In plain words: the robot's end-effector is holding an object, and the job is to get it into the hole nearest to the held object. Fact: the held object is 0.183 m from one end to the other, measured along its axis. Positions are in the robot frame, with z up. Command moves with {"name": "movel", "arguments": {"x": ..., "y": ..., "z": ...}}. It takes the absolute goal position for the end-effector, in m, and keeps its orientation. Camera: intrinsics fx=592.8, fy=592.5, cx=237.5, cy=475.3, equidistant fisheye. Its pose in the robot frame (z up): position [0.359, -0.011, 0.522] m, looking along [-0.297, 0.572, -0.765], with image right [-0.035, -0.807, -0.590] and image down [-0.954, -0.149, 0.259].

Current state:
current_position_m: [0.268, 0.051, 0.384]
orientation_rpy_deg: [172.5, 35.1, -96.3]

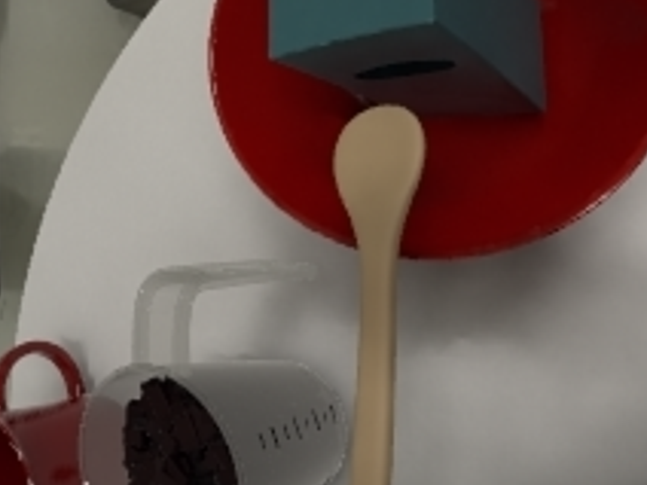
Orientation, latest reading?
[172.5, 35.1, -96.3]

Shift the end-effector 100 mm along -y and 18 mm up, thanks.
{"name": "movel", "arguments": {"x": 0.268, "y": -0.049, "z": 0.402}}
